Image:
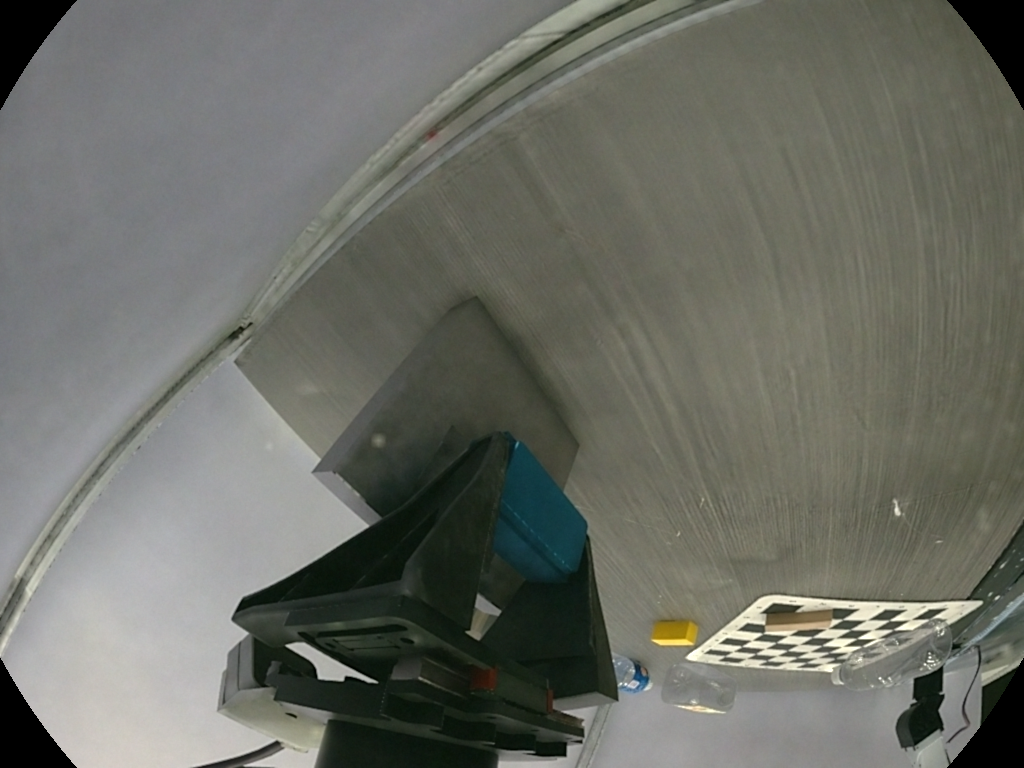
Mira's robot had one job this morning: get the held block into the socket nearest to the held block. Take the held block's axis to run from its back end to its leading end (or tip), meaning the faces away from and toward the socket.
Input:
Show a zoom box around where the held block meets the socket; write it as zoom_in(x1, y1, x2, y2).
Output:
zoom_in(370, 300, 700, 630)
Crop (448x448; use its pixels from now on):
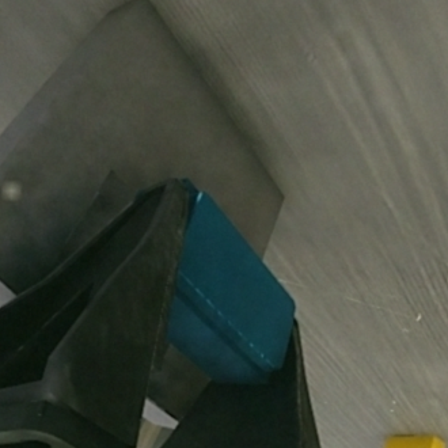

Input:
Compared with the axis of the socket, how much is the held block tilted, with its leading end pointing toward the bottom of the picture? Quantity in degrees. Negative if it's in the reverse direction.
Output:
+5

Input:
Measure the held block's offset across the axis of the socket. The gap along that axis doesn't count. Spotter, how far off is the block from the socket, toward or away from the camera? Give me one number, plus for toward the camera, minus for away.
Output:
-3.2 mm

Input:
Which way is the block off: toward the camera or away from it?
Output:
Away from the camera, 3.2 mm.

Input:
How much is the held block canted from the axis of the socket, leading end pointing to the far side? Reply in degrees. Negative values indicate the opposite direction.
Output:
-2

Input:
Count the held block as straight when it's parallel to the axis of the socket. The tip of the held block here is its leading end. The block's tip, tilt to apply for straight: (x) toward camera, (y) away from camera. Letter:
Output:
y
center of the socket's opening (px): (150, 280)
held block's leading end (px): (180, 294)
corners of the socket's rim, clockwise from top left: (111, 168), (222, 293), (186, 377), (53, 259)
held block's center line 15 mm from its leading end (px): (219, 290)
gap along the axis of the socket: 9.9 mm
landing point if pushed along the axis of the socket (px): (157, 294)
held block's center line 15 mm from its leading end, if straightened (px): (218, 295)
